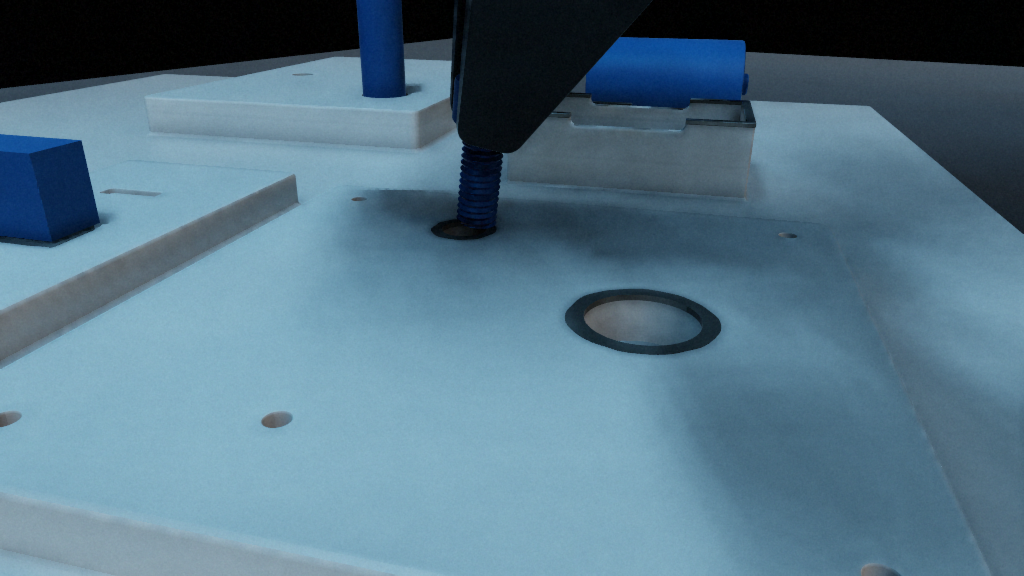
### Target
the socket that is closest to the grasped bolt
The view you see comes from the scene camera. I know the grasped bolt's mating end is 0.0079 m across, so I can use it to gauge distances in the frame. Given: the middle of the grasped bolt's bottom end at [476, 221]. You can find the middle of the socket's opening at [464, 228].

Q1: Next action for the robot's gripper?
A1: Tilt the grasped bolt's top 5° left and 6° farther from the camera, pivoting on its leading end. Shift the grasped bolt 2.4 mm left and 2.3 mm closer to the camera. Then guide it straight in.
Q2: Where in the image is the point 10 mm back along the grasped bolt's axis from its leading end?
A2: [480, 173]
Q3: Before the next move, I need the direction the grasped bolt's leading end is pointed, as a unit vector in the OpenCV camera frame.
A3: [-0.11, 0.87, 0.48]
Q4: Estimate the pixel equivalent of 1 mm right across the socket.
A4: 5.1
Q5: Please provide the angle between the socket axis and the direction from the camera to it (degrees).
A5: 71°
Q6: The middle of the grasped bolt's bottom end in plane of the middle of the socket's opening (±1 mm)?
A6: yes
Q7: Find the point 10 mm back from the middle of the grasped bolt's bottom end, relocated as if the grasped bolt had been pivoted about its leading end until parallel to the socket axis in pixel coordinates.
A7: [475, 171]
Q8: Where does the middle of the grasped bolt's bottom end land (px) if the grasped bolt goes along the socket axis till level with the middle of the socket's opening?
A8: [476, 225]
